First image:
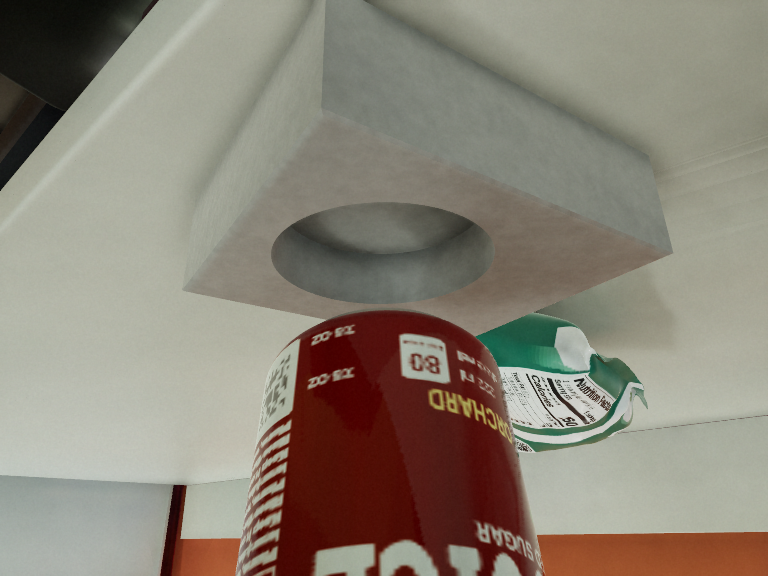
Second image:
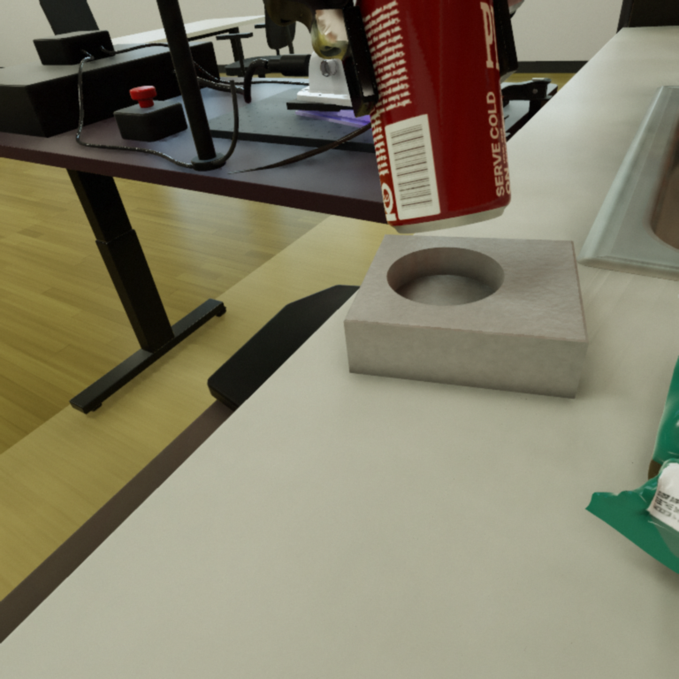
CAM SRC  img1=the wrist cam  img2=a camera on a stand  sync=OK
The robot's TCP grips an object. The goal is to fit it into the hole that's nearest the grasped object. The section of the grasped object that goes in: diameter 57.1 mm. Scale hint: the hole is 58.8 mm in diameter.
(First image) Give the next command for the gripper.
Swing the object's tail end 22° further from the camera, pivoting on its leading end. Shift the object 4 mm nearer to the camera. Then slide it straight in.
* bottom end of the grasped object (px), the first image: x=383, y=372
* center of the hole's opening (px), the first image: x=383, y=262
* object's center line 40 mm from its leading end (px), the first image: x=388, y=532
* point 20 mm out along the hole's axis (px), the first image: x=384, y=333
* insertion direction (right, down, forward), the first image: [-0.01, -0.91, 0.40]
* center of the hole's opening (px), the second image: x=444, y=273
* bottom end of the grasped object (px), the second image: x=449, y=224
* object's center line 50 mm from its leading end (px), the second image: x=434, y=110
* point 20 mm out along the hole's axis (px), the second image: x=445, y=238
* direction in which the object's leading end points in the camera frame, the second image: [0.18, 0.95, 0.26]
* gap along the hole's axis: 29 mm
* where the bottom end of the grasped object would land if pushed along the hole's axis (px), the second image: x=447, y=277
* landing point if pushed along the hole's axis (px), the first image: x=381, y=269
